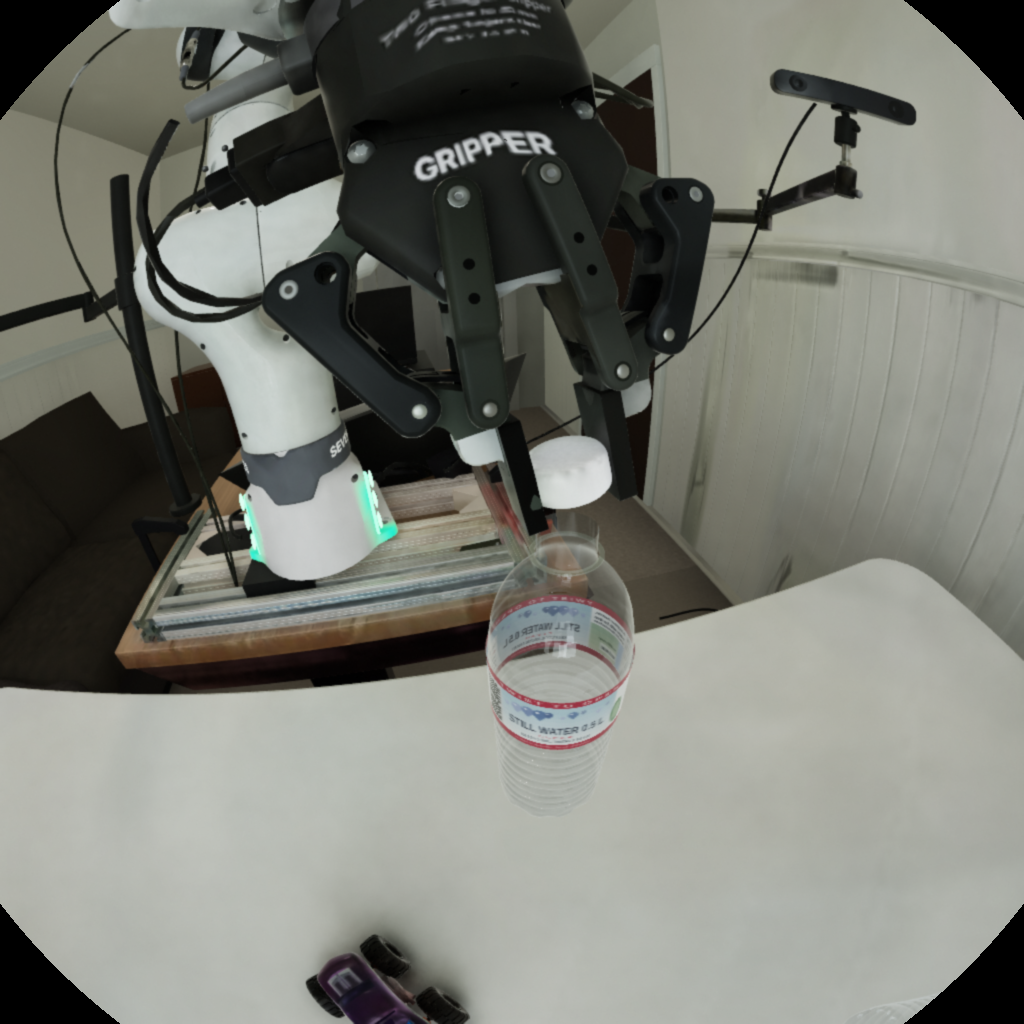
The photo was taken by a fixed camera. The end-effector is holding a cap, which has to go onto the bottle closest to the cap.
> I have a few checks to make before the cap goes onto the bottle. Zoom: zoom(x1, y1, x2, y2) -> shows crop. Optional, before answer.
zoom(490, 400, 660, 570)
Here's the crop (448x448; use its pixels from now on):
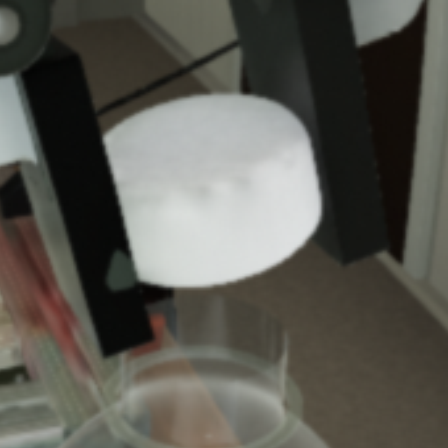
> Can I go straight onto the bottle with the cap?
Not yet. Tilt the cap's top 11° right and 7° farther from the camera, pivoting on its bottom. Then slide it straight on.
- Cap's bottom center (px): (209, 222)
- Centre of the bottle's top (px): (204, 336)
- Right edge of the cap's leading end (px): (321, 207)
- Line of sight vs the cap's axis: 58°
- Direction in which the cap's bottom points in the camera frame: [0.24, 0.80, 0.55]
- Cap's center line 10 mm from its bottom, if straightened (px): (211, 148)
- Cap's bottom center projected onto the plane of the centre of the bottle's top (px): (206, 337)
